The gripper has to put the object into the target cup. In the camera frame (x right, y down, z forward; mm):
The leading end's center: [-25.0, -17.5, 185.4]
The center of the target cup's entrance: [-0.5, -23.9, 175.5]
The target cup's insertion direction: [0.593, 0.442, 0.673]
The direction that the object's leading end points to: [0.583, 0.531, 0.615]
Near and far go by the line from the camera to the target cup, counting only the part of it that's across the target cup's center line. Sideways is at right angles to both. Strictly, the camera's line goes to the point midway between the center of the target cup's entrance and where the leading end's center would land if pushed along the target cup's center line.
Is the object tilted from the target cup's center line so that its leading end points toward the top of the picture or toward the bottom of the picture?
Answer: down

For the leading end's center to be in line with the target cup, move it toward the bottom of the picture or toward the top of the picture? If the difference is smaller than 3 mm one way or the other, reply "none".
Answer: up

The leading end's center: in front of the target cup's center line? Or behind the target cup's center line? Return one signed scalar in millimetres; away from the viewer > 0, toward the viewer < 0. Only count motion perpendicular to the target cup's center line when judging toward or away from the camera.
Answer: +16.8

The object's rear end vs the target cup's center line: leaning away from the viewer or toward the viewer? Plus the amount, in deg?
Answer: 4.4 degrees away
